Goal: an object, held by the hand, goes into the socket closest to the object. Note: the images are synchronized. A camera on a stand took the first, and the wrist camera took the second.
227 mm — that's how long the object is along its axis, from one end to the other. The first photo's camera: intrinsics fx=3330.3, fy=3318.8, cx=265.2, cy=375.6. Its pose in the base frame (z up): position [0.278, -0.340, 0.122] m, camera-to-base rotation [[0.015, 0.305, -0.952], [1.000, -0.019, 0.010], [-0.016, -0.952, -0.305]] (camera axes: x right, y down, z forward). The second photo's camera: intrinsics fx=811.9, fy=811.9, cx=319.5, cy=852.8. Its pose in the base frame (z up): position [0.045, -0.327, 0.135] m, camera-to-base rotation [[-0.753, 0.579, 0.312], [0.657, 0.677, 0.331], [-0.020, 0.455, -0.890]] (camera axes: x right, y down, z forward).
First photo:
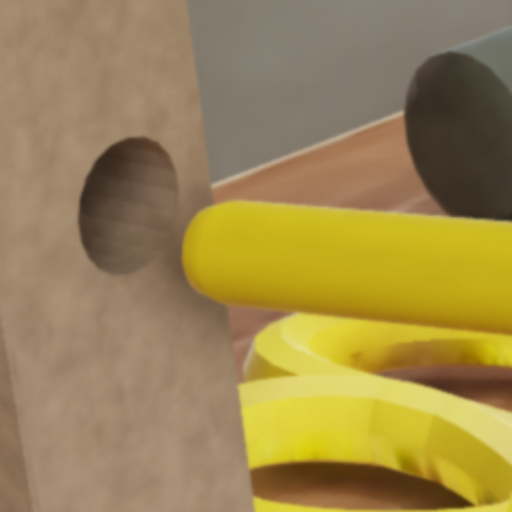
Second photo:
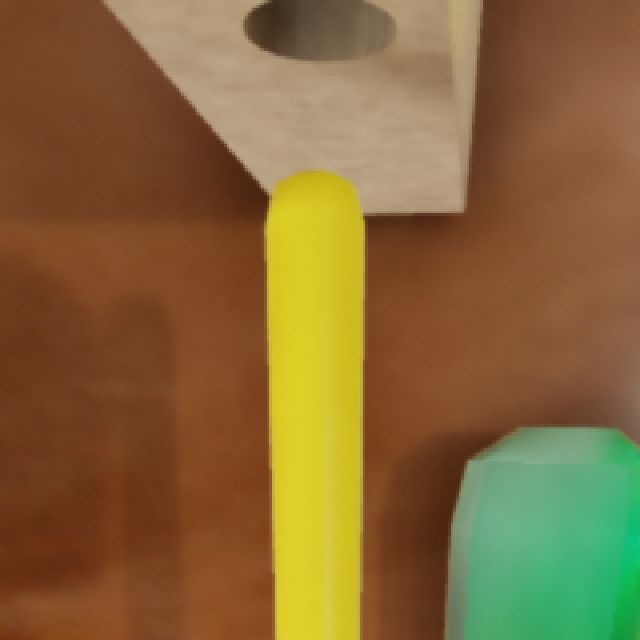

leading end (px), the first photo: [203, 250]
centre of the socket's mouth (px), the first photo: [129, 206]
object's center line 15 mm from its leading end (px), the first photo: [356, 265]
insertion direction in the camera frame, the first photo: [-0.75, -0.19, 0.63]
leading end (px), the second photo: [314, 179]
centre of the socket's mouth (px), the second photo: [320, 30]
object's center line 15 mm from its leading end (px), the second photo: [314, 394]
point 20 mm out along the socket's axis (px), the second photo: [315, 353]
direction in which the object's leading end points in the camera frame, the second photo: [0.01, -0.93, -0.37]
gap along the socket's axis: 8.0 mm
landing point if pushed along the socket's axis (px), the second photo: [316, 43]
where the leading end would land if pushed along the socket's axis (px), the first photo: [127, 232]

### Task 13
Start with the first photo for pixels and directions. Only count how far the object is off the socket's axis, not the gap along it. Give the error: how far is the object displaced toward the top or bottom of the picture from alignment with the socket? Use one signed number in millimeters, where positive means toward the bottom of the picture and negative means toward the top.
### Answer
+2.1 mm

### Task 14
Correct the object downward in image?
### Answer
No

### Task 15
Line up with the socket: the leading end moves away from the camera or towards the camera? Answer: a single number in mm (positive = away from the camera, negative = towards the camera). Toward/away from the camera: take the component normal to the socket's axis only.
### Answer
-0.4

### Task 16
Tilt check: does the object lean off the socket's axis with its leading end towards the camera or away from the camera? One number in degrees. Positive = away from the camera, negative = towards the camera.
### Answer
1

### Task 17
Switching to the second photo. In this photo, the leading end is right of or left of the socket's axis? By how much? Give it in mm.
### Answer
0.3 mm left
